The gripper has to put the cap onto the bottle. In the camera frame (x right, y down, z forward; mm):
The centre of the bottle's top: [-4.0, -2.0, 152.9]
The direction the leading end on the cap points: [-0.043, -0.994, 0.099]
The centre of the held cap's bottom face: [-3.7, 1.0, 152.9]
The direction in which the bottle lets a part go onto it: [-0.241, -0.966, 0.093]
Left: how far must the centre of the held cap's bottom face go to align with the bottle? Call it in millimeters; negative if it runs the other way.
-0.4

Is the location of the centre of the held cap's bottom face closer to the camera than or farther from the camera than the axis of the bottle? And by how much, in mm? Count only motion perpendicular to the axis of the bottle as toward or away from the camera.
farther, 0.3 mm

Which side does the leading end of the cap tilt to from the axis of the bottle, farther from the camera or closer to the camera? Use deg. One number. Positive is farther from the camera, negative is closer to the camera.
0

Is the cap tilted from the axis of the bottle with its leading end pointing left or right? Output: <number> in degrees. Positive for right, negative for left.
12
